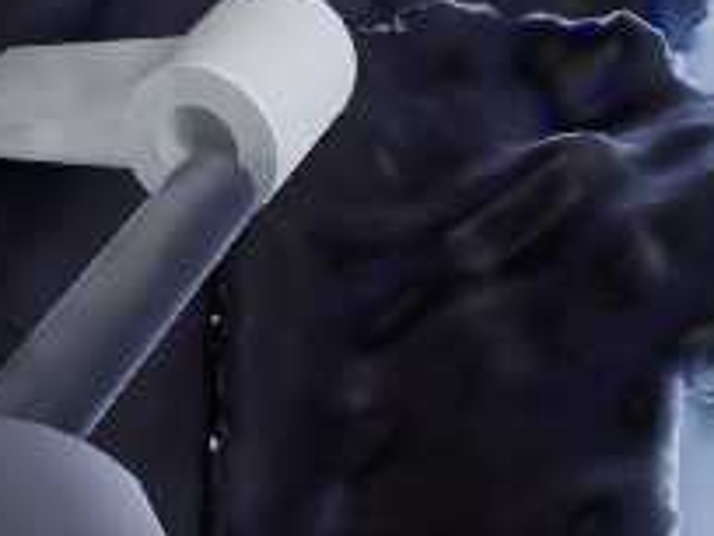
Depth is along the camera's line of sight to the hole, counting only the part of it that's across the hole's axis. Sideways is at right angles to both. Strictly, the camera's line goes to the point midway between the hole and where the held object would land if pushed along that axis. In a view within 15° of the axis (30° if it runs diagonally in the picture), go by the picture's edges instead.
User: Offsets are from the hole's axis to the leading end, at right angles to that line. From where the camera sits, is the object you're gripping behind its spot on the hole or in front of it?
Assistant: In front
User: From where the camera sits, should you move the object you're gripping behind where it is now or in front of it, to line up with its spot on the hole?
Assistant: Behind
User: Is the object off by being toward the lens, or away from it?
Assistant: Toward the lens, 7.1 mm.
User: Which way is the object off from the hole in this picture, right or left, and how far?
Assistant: Right, 5.9 mm
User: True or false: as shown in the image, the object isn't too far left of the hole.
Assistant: True
